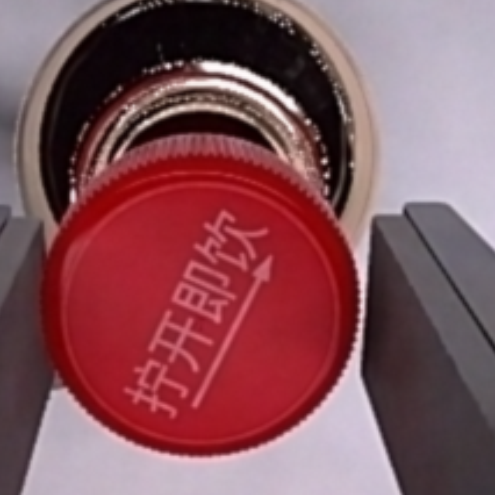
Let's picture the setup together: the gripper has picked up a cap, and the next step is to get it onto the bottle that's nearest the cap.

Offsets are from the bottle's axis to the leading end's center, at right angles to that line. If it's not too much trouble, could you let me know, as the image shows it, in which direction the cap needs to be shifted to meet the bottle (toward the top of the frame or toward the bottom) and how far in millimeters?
Toward the top of the frame, 6.0 mm
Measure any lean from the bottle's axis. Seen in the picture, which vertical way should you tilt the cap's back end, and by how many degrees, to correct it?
Up, 4°
